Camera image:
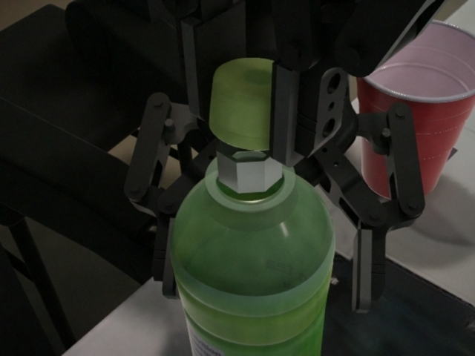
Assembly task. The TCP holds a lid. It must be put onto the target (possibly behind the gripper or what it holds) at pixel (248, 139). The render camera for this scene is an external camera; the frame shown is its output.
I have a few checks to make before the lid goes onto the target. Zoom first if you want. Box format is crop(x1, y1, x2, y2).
crop(190, 70, 340, 220)
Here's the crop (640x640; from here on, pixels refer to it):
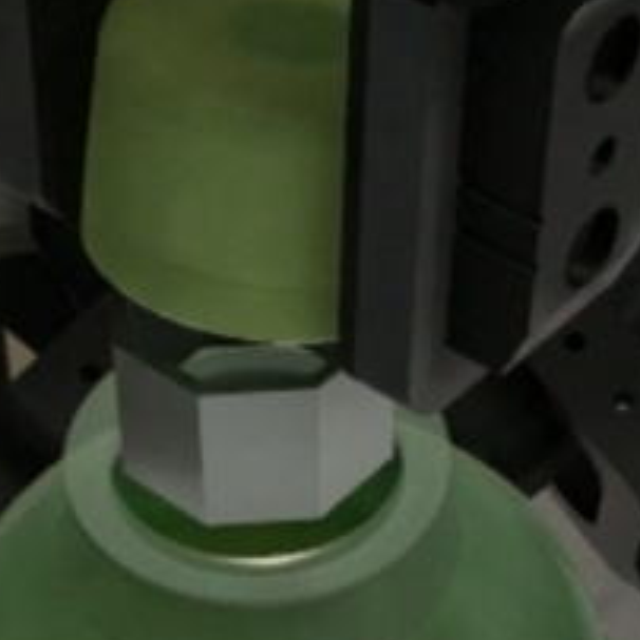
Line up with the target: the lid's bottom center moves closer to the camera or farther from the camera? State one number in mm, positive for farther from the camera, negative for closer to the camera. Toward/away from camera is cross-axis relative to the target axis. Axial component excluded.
+1
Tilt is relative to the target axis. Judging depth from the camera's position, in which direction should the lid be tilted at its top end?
Toward the camera's position
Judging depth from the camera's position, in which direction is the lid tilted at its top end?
Away from the camera's position
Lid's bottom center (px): x=269, y=236
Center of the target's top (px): x=249, y=295
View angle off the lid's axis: 58°
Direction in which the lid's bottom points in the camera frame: [-0.09, 0.80, 0.60]
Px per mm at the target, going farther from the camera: 8.4
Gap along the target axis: 7 mm
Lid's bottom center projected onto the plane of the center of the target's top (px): x=271, y=306
